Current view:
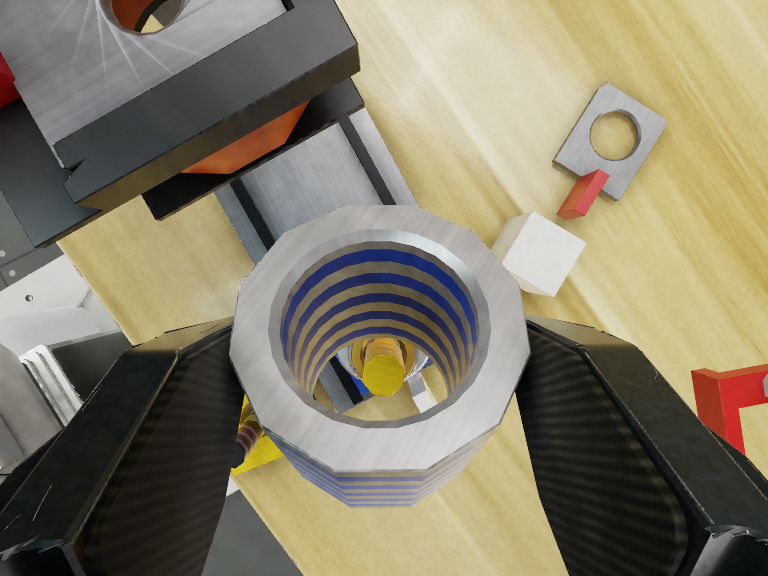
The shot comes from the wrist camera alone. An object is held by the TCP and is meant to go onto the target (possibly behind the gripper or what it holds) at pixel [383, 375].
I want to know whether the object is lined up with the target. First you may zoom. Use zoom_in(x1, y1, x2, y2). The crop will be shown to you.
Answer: zoom_in(240, 216, 600, 576)
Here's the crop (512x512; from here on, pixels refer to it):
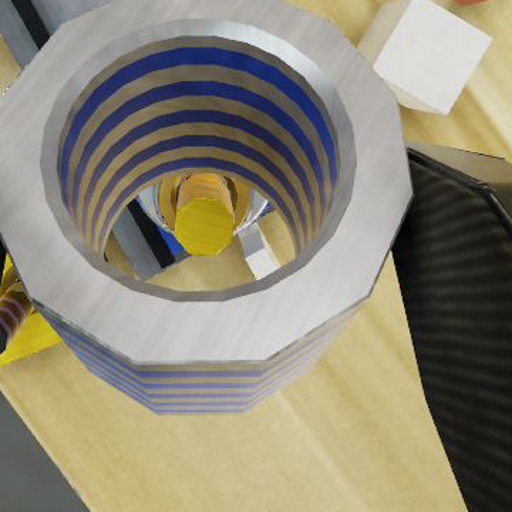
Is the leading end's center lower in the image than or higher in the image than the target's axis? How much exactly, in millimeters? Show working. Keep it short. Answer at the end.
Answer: Leading end at (199, 264), target at (204, 227)
Gap along the axis ≈ 18.4 mm
Pushed straight on, it lands at (199, 236)
Its miss has a component of 9.5 px down in the image
Scale that way ≈ 5.13 px/mm
Offset = 9.5 / 5.13 = 1.9 mm
=> 1.9 mm lower
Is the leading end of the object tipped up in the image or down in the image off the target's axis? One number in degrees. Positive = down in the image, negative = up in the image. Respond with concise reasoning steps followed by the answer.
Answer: Leading end at (199, 264)
30 mm back along its center line: (199, 193)
If it were straight, that would be at (198, 334)
The difference has a component of 129.6 px up in the image
At about 7.88 px/mm, that's 129.6 / 7.88 = 16.4 mm
Its rear end leans asin(16.4 / 30) = 33° that way, so its leading end points down in the image
=> 33
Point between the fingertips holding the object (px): (197, 154)
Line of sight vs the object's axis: 17°
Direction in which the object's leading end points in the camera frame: [-0.01, 0.51, 0.86]
